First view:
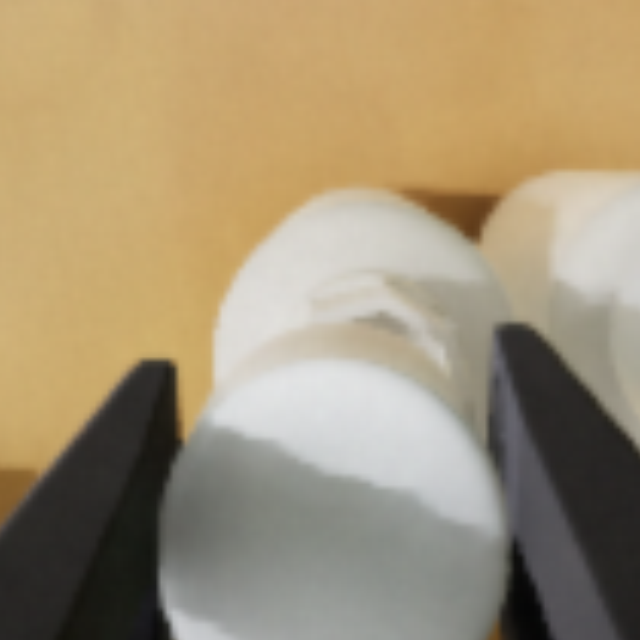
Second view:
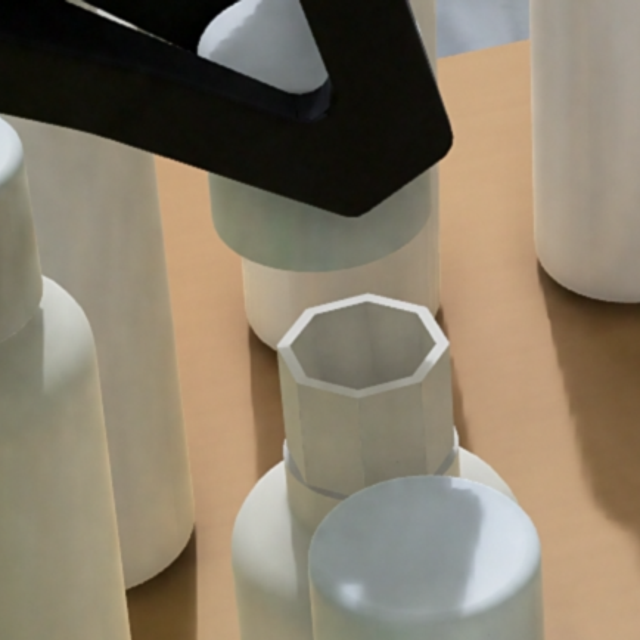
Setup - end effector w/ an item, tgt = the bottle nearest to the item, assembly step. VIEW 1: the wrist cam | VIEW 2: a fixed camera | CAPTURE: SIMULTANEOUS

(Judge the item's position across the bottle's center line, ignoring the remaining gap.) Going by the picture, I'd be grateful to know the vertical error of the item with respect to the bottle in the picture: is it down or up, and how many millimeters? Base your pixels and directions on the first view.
Down, 3 mm
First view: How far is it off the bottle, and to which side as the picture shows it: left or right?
3 mm to the left
